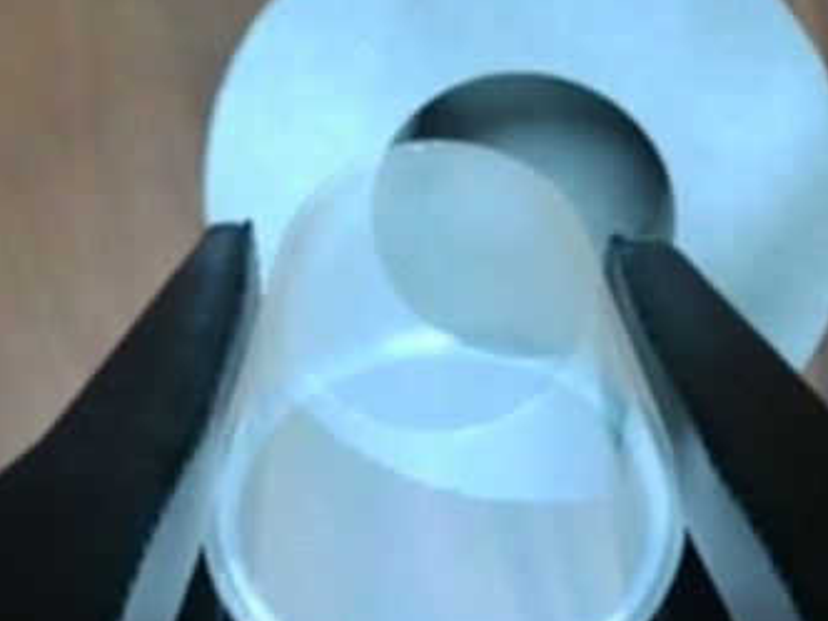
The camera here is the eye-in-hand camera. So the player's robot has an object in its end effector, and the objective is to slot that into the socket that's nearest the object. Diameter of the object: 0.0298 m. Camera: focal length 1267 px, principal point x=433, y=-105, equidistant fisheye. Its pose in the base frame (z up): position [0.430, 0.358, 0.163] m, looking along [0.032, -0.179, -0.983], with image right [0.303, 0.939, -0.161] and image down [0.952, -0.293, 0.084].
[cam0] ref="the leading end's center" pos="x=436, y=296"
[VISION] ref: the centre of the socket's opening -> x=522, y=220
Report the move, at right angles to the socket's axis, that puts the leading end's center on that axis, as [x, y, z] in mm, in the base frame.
[-0.8, 7.0, 0.0]

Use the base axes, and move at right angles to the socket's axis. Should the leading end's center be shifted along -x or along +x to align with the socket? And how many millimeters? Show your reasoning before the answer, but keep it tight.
Move right ≈ 5.3 mm, along [0.58, 0.82, 0.00]
Move to the far side ≈ -4.7 mm, along [0.82, -0.58, 0.00]
x: 5.3 × 0.58 + -4.7 × 0.82 = -0.8 mm
Answer: -x, 0.8 mm

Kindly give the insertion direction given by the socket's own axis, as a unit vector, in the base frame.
[0.00, 0.00, -1.00]

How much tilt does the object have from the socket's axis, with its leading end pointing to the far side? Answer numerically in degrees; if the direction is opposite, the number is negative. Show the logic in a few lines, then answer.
If it were straight, the object would be seen about 25° from end-on
It's seen about 22° from end-on
Its back end leans 25 - 22 = 3° to the near side, so its leading end points to the far side
Answer: 3

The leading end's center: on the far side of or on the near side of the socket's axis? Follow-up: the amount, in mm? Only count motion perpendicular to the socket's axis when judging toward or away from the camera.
far side, 4.7 mm

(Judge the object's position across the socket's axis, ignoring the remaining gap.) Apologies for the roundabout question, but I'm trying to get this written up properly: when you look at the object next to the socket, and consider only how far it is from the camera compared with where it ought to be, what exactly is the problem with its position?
It's too far from the camera

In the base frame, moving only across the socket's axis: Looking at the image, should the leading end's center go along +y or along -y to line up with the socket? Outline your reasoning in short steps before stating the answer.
Move right ≈ 5.3 mm, along [0.58, 0.82, 0.00]
Move to the far side ≈ -4.7 mm, along [0.82, -0.58, 0.00]
y: 5.3 × 0.82 + -4.7 × -0.58 = 7.1 mm
Answer: +y

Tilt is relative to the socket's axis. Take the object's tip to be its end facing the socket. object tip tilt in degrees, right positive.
-9

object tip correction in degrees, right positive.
9

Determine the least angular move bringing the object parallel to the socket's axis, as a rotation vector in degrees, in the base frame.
[10, -2, 0]

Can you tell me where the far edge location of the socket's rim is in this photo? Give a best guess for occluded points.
x=475, y=349

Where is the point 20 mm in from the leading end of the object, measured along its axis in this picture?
x=439, y=392

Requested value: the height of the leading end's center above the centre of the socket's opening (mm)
13.8 mm

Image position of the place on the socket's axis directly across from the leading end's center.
x=507, y=271

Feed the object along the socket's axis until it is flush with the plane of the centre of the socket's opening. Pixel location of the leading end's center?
x=457, y=244

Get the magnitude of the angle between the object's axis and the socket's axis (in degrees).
10°
